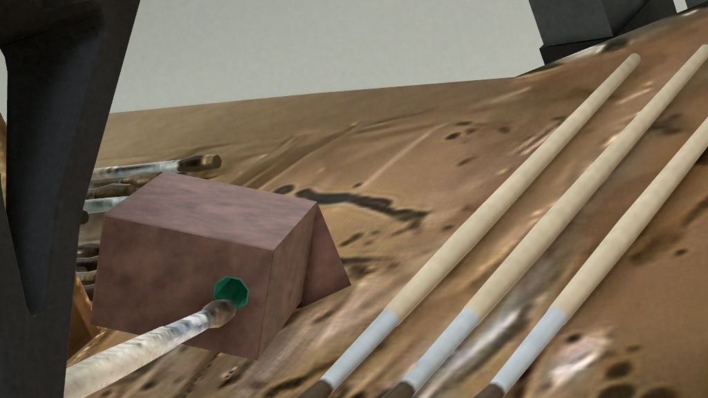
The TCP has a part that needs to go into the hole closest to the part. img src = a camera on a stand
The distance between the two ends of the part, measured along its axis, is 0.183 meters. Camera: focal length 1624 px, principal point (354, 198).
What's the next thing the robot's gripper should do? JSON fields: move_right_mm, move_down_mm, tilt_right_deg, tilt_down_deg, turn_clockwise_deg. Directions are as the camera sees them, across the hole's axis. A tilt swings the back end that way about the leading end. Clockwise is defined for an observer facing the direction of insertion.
{"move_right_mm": -1.5, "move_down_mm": -0.5, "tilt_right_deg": 0, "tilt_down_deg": 9, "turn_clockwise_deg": 0}
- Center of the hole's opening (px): (231, 293)
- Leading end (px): (226, 309)
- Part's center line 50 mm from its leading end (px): (155, 343)
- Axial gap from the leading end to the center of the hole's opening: 9.9 mm
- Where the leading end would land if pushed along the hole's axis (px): (237, 296)
